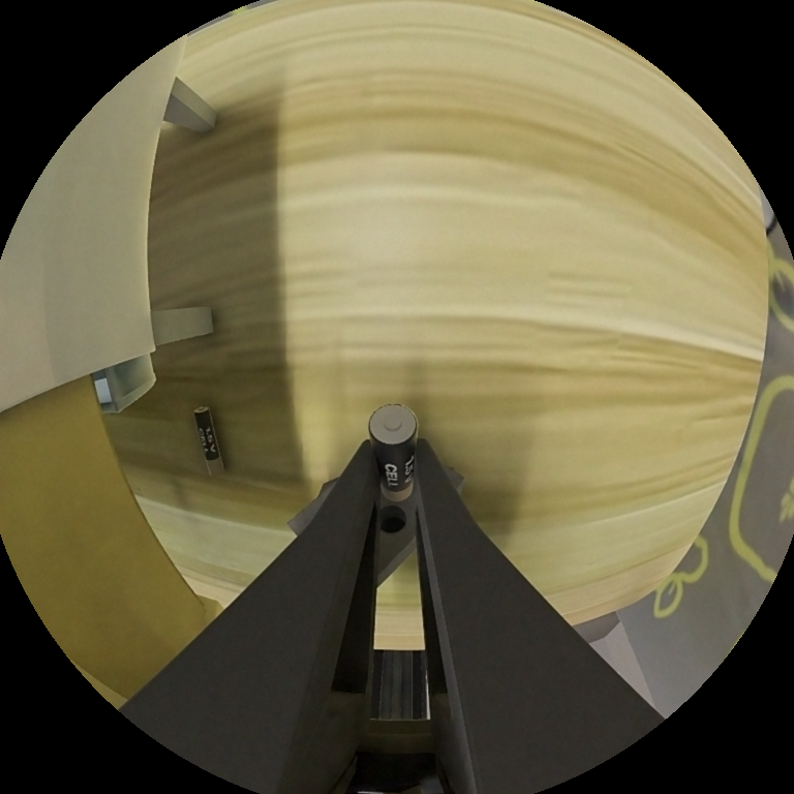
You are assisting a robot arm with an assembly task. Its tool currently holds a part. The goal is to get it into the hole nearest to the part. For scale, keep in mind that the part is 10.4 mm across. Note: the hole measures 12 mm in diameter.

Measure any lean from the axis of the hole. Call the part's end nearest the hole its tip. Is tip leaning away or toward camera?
away

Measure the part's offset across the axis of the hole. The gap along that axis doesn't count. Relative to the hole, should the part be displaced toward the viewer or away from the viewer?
Toward the viewer

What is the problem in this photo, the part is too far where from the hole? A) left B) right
B
